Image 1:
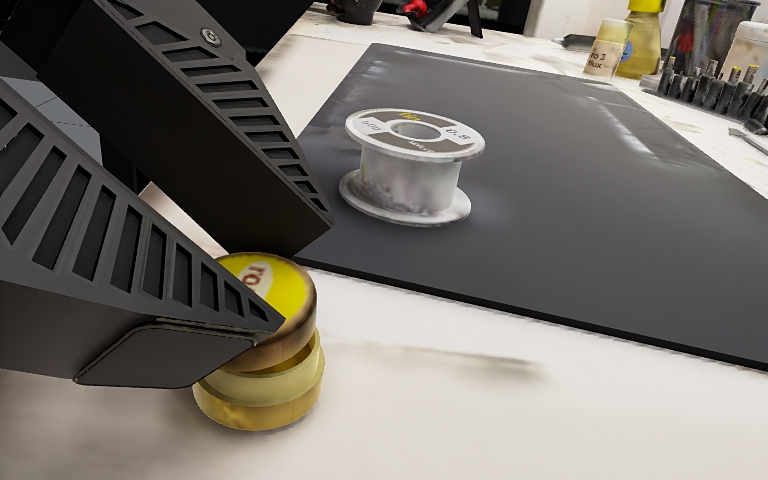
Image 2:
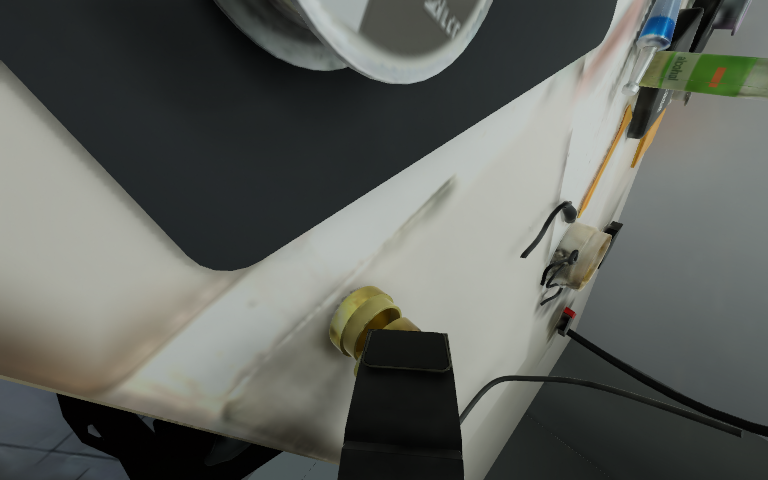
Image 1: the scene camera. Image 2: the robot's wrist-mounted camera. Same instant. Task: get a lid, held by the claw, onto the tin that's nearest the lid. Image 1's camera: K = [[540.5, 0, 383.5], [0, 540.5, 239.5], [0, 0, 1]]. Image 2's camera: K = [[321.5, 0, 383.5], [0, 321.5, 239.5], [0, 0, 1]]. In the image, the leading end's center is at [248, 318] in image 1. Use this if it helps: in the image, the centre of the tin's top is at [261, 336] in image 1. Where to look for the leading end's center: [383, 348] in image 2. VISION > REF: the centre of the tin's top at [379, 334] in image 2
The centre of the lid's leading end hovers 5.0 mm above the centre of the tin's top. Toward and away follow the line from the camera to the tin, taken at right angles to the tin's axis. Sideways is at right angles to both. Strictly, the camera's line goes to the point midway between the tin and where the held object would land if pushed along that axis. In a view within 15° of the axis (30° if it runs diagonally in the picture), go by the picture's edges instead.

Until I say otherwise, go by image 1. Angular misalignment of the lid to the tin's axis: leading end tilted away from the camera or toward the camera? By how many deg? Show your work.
If it were straight, the lid would be seen about 53° from end-on
It's seen about 46° from end-on
Its back end leans 53 - 46 = 7° toward the camera, so its leading end points away from the camera
So: 7° away
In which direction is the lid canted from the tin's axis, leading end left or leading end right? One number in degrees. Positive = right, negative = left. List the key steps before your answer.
Leading end at [248, 318]
10 mm back along its center line: [245, 284]
If it were straight, that would be at [249, 281]
The difference has a component of 3.7 px left
At about 4.86 px/mm, that's 3.7 / 4.86 = 0.8 mm
Its back end leans asin(0.8 / 10) = 5° that way, so its leading end points right
So: 5
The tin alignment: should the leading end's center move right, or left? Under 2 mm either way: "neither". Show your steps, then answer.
Leading end at [248, 318], tin at [261, 336]
Gap along the axis ≈ 5.0 mm
Pushed straight on, it lands at [247, 336]
Its miss has a component of 13.6 px left
Scale that way ≈ 4.53 px/mm
Offset = 13.6 / 4.53 = 3.0 mm
So: right
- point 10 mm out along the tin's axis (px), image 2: [397, 349]
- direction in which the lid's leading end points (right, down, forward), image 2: [-0.69, -0.51, 0.52]
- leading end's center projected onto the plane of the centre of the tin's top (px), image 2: [374, 340]
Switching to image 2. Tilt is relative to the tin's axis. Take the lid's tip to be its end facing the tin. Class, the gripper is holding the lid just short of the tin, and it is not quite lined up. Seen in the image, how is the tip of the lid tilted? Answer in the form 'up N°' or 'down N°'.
up 4°
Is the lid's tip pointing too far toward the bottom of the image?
No
